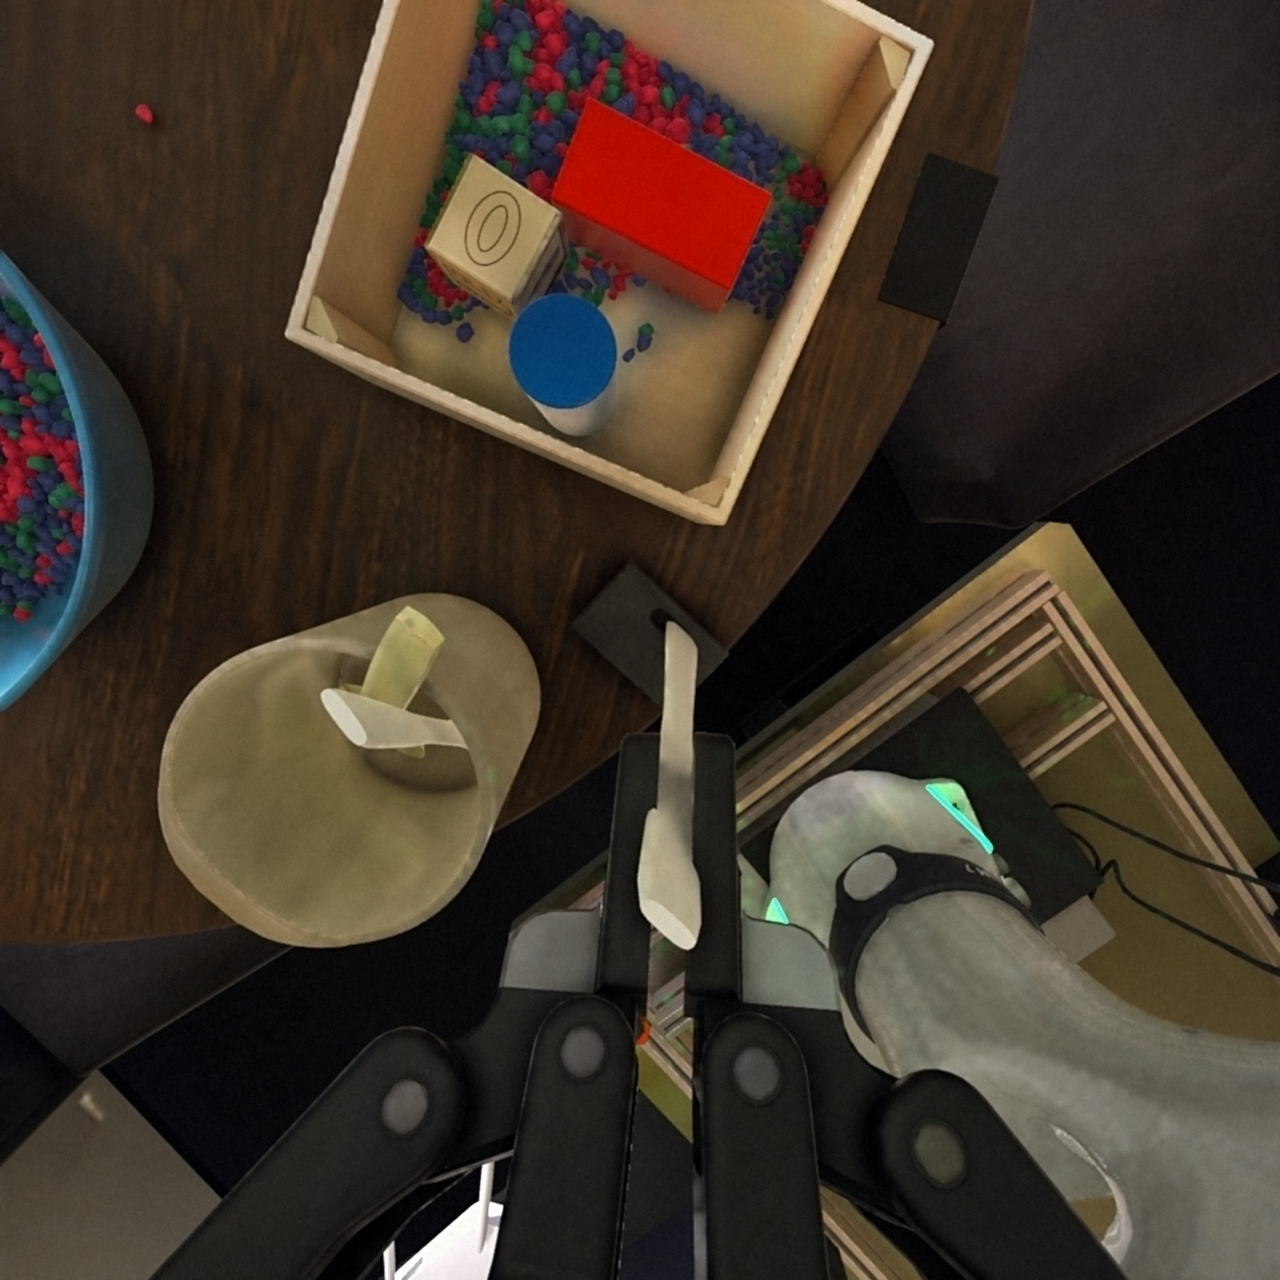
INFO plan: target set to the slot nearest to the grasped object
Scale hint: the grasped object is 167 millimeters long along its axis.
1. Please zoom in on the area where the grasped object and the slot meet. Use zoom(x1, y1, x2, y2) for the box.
zoom(620, 590, 730, 700)
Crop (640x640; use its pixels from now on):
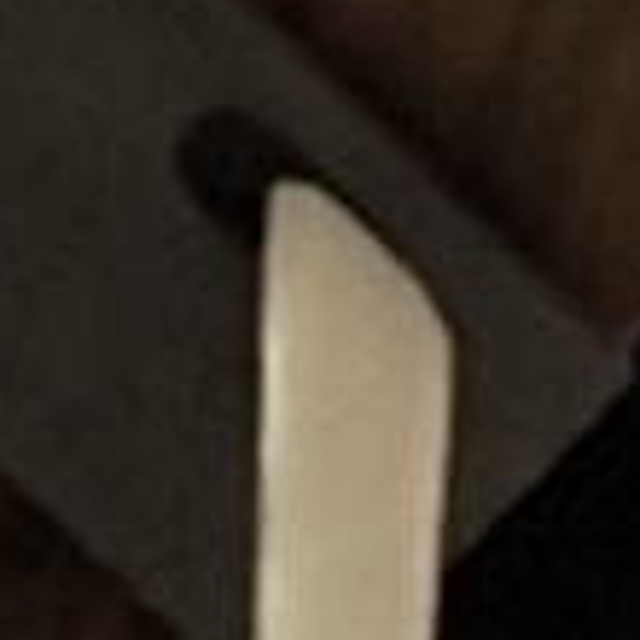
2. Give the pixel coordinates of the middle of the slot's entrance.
(297, 230)
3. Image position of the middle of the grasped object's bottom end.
(361, 255)
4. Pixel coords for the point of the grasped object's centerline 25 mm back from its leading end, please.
(357, 343)
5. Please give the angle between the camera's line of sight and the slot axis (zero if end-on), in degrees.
11°
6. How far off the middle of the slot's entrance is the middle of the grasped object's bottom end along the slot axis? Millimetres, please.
Can't tell exactly when looking along the axis: about 0 to 18 mm. A look from the side would help.
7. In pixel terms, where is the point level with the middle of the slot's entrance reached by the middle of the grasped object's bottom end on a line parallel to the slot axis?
(358, 250)
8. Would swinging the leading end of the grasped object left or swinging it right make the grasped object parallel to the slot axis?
left
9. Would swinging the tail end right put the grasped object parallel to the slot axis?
yes
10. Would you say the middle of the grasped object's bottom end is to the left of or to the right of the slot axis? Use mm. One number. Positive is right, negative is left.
3.9
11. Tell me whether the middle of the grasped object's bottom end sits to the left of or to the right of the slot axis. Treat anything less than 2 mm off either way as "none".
right
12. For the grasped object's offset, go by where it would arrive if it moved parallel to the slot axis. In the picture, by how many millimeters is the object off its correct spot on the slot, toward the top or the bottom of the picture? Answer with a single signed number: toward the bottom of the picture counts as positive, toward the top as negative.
+1.3 mm
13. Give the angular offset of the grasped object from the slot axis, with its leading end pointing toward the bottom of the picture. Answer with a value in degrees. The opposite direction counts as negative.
-1
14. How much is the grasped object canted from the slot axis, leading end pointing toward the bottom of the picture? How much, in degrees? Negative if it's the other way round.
-1
